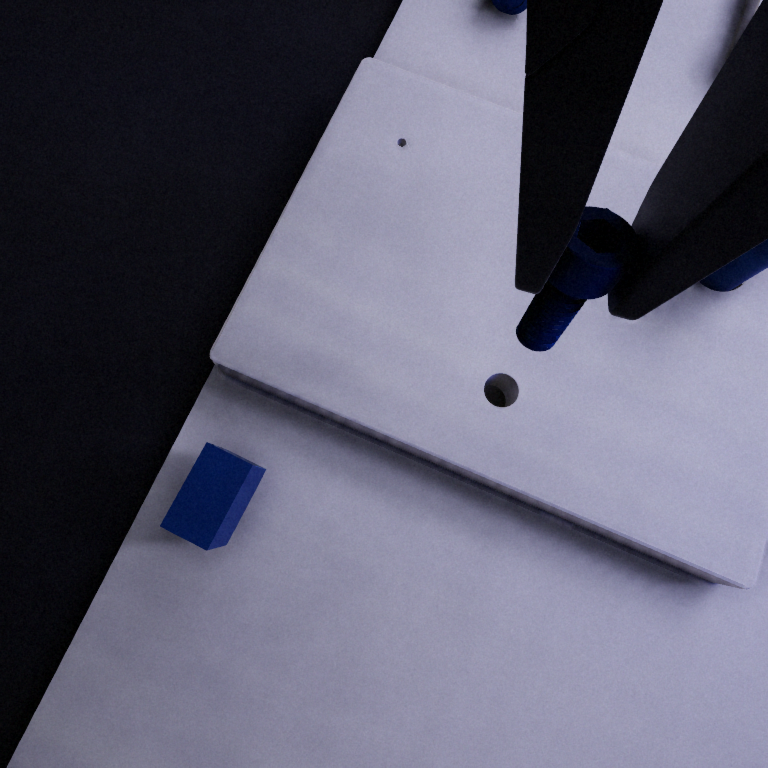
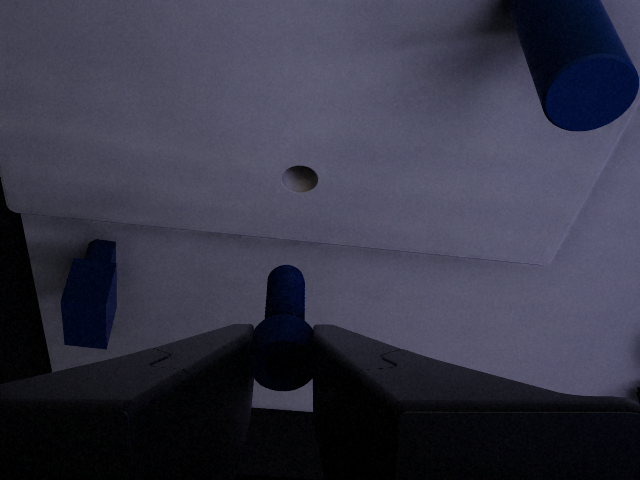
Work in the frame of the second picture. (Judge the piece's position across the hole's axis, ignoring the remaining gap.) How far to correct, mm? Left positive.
-2.3 mm
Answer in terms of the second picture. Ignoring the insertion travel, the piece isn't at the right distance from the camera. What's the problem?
It's too close to the camera.
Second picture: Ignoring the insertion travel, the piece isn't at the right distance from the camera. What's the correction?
Move it farther from the camera.
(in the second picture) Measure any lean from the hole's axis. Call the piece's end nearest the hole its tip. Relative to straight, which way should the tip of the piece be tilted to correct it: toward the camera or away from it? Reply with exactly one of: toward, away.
toward
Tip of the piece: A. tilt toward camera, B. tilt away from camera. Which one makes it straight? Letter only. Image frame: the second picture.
A
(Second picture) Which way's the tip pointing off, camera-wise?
Away from the camera.
